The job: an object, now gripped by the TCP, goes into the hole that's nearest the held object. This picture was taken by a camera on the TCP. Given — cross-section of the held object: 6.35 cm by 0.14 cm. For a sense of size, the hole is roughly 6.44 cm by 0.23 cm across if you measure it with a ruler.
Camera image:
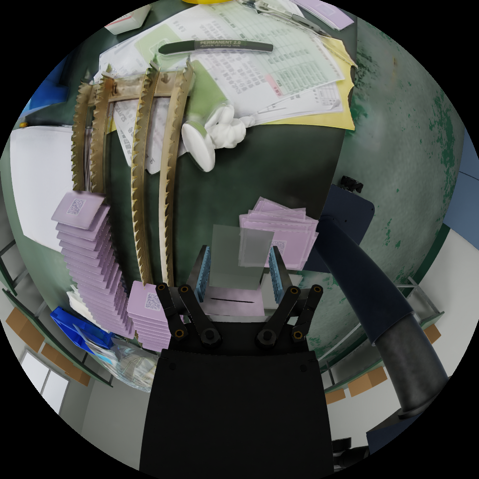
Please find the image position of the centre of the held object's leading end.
(233, 288)
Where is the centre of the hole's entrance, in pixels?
(232, 300)
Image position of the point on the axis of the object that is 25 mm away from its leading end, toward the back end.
(235, 275)
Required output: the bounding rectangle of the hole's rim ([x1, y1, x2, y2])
[209, 298, 254, 302]
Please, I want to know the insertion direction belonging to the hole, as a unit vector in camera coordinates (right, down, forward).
[-0.16, 0.86, 0.49]
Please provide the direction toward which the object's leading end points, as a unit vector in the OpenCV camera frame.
[-0.15, 0.84, 0.52]
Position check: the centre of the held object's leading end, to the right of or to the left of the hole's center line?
left
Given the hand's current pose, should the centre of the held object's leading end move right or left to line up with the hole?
right
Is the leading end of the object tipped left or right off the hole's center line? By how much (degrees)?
0 degrees
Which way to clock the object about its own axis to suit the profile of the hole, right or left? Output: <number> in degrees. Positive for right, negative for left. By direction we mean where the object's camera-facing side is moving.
0
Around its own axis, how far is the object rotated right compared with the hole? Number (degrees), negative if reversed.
0
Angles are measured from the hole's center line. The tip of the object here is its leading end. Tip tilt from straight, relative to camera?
2° away from the camera.
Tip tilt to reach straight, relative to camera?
2° toward the camera.
